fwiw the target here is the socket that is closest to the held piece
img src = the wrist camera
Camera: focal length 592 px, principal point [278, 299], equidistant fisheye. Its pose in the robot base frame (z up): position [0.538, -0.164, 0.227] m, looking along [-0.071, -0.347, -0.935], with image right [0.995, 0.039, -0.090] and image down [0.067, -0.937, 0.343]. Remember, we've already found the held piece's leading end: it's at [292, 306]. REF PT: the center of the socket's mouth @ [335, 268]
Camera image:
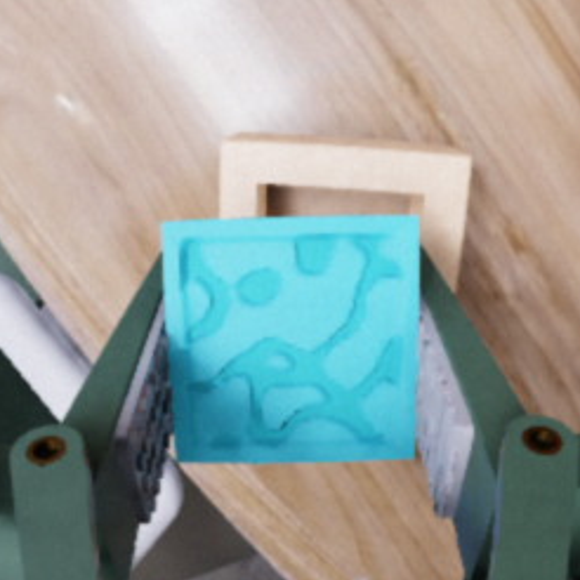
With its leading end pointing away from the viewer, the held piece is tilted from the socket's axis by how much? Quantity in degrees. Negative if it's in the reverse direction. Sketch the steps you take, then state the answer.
Leading end at [292, 306]
50 mm back along its center line: [292, 345]
If it were straight, that would be at [275, 393]
The difference has a component of 46.7 px toward the viewer
At about 4.46 px/mm, that's 46.7 / 4.46 = 10.5 mm
Its back end leans asin(10.5 / 50) = 12° that way, so its leading end points away from the viewer
Answer: 12

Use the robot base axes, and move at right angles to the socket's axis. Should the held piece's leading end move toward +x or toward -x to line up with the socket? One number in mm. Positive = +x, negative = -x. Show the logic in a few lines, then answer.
Move to the right ≈ 11.8 mm, along [1.00, -0.03, 0.00]
Move away from the viewer ≈ -3.5 mm, along [-0.03, -1.00, 0.00]
x: 11.8 × 1.0 + -3.5 × -0.03 = 11.9 mm
Answer: 11.9

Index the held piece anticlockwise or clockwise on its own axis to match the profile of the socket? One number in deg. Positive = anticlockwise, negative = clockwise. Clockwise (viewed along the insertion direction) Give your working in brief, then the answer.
Across its leading end, its midline runs from [203, 308] to [381, 304]
Matched to the socket, that would run from [203, 301] to [381, 310]
So it's rolled about 4° anticlockwise
Answer: -4

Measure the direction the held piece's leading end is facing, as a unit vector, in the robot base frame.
[-0.06, -0.21, -0.98]

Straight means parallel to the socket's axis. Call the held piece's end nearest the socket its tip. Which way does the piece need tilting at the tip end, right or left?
Right

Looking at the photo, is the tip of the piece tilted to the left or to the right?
To the left.

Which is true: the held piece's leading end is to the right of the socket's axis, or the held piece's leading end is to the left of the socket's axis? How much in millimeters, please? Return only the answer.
Left, 11.8 mm

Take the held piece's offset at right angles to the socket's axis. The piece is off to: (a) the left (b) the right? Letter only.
a

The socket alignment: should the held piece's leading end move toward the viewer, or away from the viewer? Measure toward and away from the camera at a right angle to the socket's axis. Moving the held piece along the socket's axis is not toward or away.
Toward

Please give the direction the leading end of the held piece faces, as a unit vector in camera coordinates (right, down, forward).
[0.02, -0.14, 0.99]

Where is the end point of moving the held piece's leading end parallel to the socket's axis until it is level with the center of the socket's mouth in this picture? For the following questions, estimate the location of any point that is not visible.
[298, 275]

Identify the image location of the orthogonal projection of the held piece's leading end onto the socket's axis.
[335, 298]

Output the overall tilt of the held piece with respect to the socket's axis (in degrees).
12°
